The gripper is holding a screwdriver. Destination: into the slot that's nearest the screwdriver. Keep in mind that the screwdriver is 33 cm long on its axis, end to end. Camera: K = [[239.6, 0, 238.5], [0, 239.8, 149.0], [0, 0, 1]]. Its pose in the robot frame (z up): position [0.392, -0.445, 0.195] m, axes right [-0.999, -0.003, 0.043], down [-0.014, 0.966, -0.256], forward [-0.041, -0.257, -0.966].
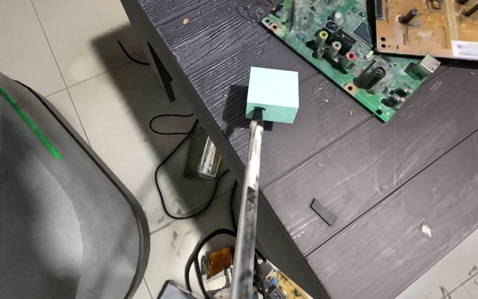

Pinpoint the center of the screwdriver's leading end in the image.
(258, 109)
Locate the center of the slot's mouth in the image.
(258, 108)
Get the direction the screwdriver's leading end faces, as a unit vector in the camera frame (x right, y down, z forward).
[0.11, -0.61, 0.79]
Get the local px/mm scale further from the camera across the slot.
0.9
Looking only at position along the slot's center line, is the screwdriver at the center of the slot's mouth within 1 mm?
Yes
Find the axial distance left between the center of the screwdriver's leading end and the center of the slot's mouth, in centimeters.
0.09 cm
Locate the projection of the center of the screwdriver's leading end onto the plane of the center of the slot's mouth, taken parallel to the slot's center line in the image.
(258, 108)
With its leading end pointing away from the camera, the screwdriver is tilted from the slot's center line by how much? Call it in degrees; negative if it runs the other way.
22
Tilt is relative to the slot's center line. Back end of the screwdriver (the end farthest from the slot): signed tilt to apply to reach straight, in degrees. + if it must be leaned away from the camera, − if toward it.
22°
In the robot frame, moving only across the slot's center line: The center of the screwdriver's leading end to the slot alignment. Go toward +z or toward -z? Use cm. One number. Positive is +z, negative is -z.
-0.01
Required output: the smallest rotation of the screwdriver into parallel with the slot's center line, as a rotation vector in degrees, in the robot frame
[-22, 2, 2]
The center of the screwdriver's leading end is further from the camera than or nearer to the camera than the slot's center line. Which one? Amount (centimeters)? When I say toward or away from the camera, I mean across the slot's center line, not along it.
Nearer, 0.01 cm
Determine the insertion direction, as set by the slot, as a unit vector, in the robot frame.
[-0.11, -0.96, -0.26]
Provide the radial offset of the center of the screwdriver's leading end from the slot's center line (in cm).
0.06 cm
